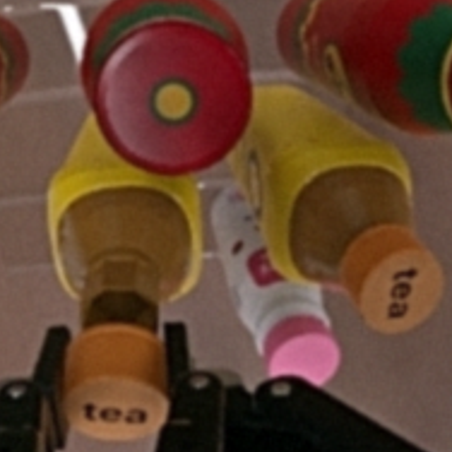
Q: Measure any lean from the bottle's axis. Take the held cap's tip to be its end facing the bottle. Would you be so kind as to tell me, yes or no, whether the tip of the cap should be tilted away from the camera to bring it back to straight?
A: Yes
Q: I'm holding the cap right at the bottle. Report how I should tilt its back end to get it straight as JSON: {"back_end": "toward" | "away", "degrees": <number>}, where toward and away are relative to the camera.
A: {"back_end": "toward", "degrees": 11}
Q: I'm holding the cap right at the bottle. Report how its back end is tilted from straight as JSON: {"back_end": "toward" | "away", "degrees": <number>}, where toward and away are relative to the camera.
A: {"back_end": "away", "degrees": 11}
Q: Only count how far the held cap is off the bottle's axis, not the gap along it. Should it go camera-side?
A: Yes.
